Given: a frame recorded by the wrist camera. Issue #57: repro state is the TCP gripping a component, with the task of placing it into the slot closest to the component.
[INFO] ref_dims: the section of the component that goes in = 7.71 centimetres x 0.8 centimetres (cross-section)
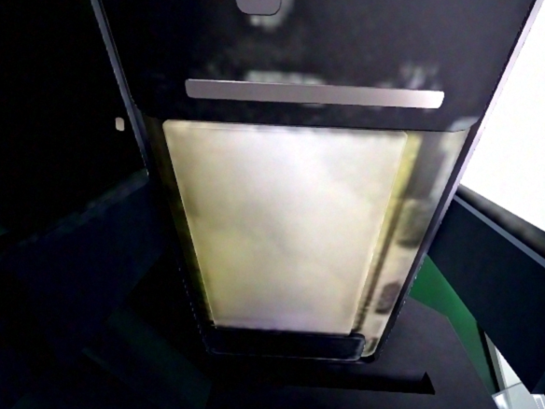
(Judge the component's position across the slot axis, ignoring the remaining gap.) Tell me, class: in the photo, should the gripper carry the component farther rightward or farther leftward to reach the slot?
It should carry it farther rightward.

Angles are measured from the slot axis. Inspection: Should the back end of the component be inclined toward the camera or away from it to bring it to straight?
The back end should be inclined 7° away from the camera.
